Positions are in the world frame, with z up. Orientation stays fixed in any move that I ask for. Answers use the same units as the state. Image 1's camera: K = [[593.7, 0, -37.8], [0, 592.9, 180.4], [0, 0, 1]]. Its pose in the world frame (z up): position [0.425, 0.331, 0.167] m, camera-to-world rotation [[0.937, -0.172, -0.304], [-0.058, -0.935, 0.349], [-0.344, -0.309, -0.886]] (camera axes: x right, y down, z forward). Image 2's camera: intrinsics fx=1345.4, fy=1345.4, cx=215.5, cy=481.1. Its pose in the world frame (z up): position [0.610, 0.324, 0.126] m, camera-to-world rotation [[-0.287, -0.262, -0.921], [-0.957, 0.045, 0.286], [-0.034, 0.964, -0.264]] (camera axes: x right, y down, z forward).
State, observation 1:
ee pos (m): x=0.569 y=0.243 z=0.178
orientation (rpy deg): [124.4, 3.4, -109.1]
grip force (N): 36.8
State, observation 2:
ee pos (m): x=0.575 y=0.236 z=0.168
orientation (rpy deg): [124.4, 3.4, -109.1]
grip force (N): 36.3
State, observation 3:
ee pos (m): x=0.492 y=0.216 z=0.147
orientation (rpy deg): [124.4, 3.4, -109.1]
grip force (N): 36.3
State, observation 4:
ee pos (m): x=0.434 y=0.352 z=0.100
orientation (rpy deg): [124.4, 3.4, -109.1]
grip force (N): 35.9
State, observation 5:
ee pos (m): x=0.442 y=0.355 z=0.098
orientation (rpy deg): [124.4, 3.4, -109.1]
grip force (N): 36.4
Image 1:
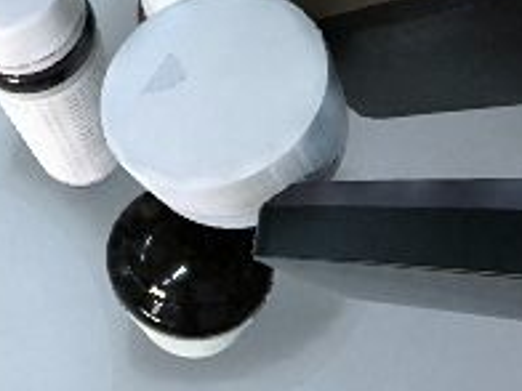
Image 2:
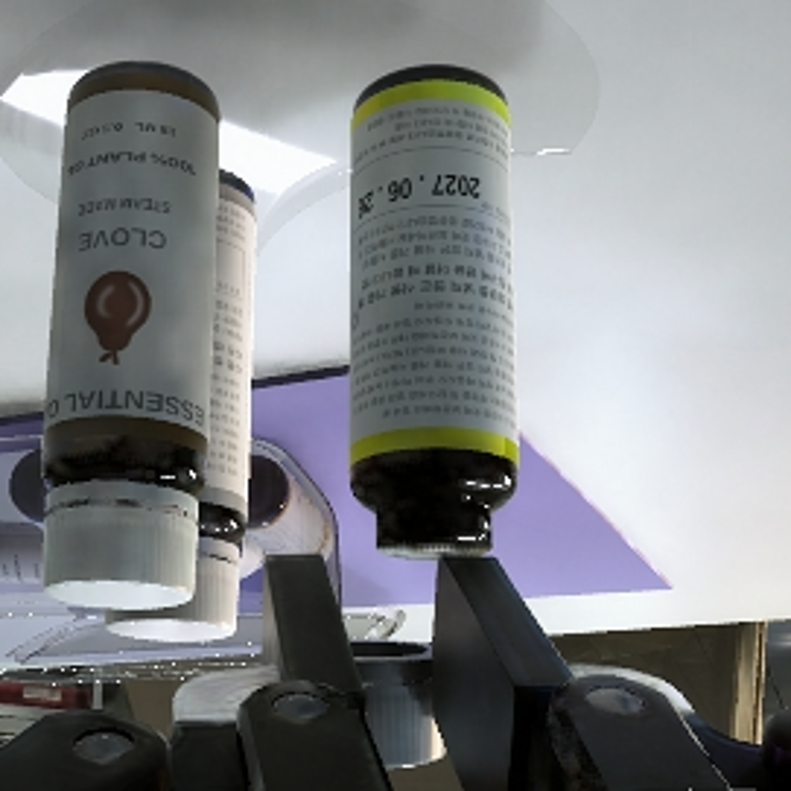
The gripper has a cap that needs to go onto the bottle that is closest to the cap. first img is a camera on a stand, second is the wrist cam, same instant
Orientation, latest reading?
[124.4, 3.4, -109.1]
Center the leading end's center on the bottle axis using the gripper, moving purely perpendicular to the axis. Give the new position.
x=0.435 y=0.347 z=0.098
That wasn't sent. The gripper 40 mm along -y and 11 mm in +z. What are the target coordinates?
x=0.442 y=0.315 z=0.109
